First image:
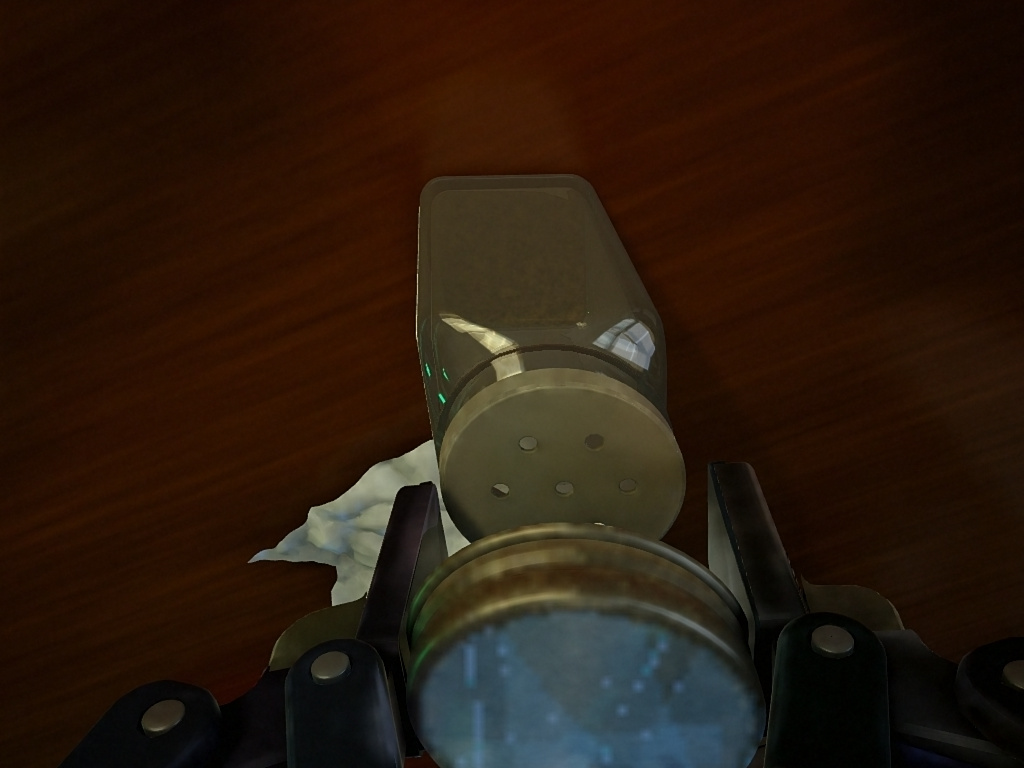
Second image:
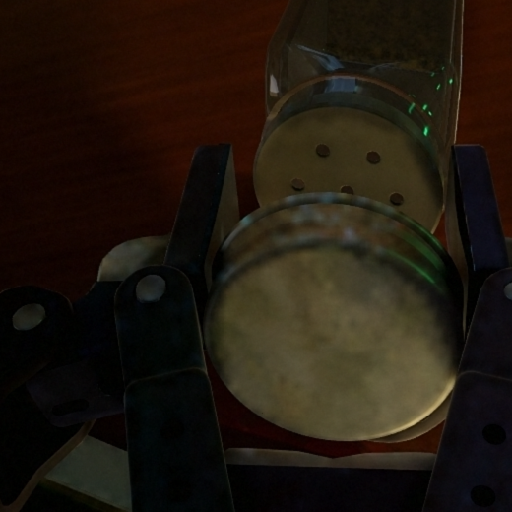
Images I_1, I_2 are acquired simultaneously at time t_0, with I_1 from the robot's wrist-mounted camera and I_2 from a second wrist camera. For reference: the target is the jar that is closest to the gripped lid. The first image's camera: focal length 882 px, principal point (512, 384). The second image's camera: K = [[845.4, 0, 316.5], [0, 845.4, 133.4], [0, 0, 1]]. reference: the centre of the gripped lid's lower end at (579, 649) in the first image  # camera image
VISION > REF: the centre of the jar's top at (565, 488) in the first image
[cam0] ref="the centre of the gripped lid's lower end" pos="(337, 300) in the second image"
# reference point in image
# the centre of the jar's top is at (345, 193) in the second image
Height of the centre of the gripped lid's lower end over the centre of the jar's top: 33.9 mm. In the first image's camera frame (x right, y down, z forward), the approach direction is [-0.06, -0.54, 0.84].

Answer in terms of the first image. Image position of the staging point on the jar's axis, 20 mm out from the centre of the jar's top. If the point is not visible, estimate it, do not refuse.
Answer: (581, 575)

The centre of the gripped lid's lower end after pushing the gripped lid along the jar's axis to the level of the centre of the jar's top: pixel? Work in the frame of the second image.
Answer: (355, 195)

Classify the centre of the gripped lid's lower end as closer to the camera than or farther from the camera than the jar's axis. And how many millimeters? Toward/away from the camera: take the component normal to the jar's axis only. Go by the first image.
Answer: closer, 0.6 mm

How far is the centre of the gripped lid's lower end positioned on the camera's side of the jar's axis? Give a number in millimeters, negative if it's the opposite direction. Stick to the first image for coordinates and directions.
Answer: 0.6

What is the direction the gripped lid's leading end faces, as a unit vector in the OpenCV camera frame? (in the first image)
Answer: [0.03, -0.56, 0.83]

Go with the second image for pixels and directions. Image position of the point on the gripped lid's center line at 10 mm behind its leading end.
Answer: (336, 339)

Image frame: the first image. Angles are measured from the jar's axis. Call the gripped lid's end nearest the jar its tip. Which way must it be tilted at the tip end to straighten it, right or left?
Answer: left

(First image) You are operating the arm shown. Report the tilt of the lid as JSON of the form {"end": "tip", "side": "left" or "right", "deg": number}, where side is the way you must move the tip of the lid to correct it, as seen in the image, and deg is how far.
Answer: {"end": "tip", "side": "left", "deg": 5.4}

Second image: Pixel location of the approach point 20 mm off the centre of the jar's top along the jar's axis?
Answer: (335, 250)

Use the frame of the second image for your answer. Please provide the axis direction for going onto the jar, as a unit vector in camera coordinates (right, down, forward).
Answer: [0.13, -0.49, 0.86]

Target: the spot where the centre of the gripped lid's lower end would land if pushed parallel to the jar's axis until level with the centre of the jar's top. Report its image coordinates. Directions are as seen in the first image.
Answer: (553, 487)

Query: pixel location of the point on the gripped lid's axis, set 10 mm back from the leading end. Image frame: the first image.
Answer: (582, 714)
